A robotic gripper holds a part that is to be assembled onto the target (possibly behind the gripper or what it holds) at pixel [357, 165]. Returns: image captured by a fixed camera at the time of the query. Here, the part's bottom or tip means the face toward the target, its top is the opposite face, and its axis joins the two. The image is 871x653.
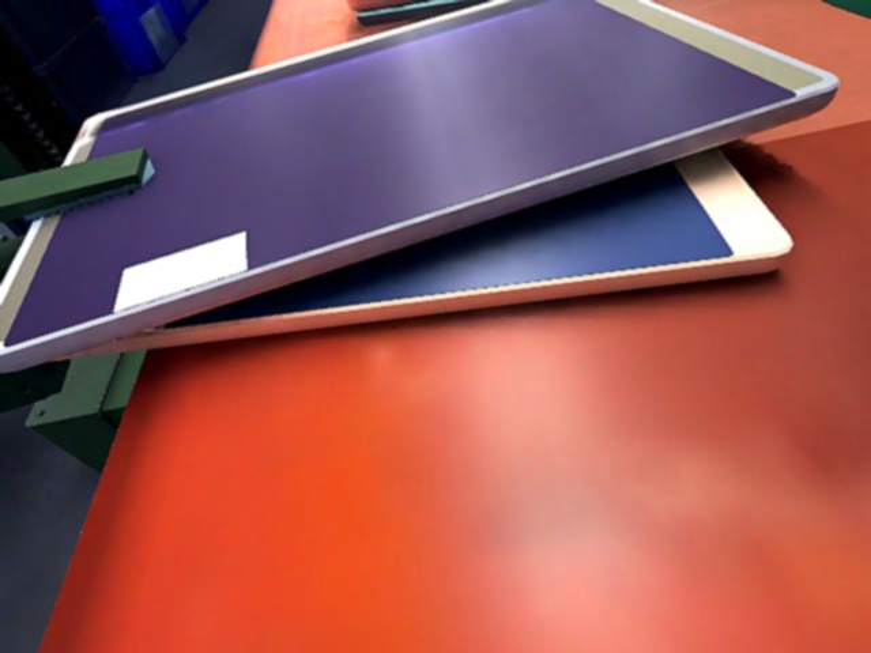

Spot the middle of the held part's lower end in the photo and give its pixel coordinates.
(383, 128)
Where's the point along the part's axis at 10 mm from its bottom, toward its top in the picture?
(378, 106)
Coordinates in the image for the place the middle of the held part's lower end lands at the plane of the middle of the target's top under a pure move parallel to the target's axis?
(388, 147)
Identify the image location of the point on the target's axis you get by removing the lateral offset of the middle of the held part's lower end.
(351, 145)
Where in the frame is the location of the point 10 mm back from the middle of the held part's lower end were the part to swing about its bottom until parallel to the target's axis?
(378, 106)
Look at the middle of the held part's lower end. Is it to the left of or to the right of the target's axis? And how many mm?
right, 16.3 mm
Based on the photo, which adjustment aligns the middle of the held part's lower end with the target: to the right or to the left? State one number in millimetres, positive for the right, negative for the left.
-16.3
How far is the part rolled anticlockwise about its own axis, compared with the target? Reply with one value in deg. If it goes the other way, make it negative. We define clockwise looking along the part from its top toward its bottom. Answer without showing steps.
15
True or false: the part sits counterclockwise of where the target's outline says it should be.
True.
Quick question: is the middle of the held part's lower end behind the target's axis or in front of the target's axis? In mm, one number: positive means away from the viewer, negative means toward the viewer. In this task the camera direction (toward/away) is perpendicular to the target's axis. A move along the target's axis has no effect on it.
8.6
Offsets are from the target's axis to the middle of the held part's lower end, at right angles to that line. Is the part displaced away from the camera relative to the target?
Yes
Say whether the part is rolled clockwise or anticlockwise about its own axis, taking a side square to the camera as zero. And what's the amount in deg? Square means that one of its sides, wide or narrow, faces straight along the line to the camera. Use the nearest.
anticlockwise, 6°
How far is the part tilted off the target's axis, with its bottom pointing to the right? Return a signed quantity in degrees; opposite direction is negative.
0
